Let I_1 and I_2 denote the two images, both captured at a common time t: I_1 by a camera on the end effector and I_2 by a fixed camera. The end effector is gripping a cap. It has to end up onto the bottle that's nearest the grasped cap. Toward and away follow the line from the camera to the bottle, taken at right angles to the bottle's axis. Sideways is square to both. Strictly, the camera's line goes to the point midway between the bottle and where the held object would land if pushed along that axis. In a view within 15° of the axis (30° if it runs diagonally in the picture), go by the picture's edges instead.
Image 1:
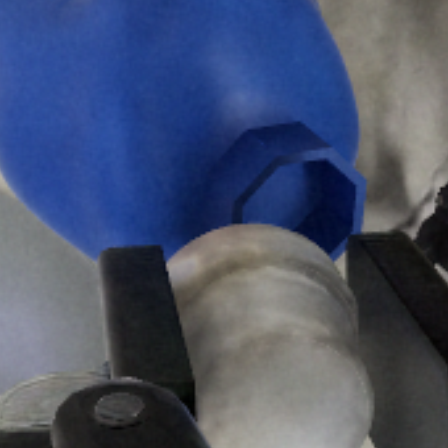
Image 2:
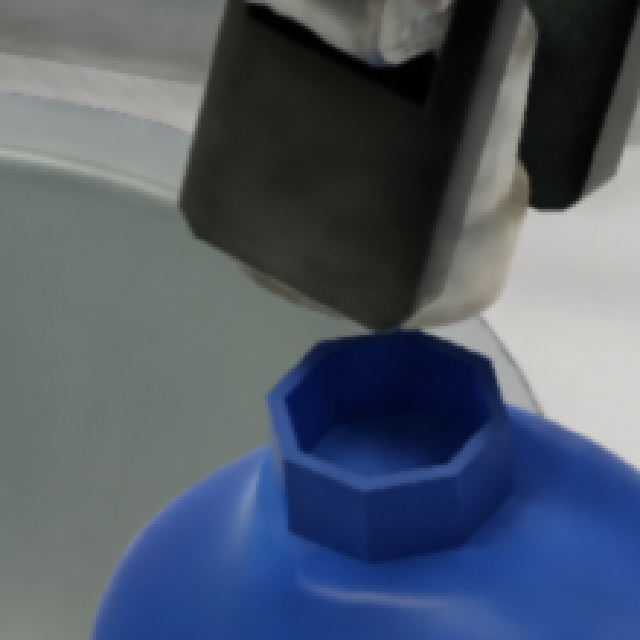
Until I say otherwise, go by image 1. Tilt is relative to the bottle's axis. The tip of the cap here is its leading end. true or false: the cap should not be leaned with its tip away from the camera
true
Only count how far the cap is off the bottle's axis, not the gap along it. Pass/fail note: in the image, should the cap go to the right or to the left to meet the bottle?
To the right
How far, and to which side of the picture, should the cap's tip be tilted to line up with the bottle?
8° to the left
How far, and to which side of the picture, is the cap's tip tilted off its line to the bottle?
8° to the right
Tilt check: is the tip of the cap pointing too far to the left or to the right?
right
